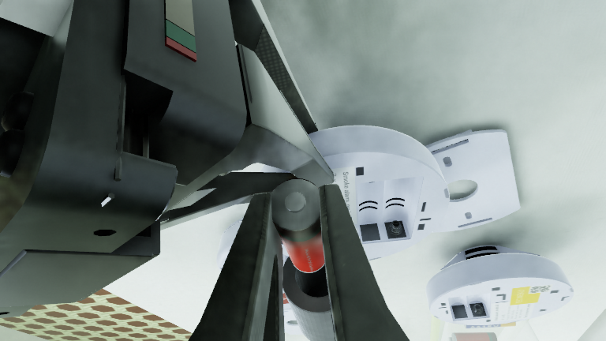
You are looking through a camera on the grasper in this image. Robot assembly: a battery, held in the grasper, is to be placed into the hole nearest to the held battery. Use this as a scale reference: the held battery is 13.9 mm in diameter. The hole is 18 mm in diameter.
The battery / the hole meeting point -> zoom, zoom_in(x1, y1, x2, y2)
zoom_in(220, 140, 400, 320)
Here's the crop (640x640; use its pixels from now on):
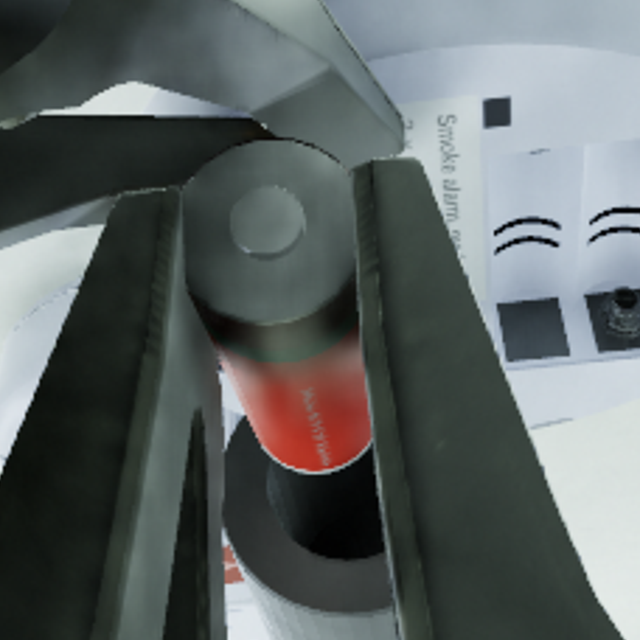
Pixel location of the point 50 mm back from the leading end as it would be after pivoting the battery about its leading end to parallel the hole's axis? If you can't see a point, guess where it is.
x=239, y=84
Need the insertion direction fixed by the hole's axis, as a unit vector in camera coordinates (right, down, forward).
[0.13, 0.67, 0.73]
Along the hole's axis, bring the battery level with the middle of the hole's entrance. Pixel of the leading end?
x=324, y=443
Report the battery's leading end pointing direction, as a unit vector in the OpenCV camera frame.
[0.08, 0.48, 0.87]
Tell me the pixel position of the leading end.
x=316, y=406
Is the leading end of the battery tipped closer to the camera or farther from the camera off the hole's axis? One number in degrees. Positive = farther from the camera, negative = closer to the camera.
14
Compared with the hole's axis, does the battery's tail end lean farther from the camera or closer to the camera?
Closer
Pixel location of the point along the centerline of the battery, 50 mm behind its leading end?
x=266, y=219
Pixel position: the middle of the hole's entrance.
x=348, y=476
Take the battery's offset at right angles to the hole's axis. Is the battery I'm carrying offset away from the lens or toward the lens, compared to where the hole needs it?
It's offset away from the lens.
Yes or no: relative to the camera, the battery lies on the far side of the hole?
Yes
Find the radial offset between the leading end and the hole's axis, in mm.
5 mm
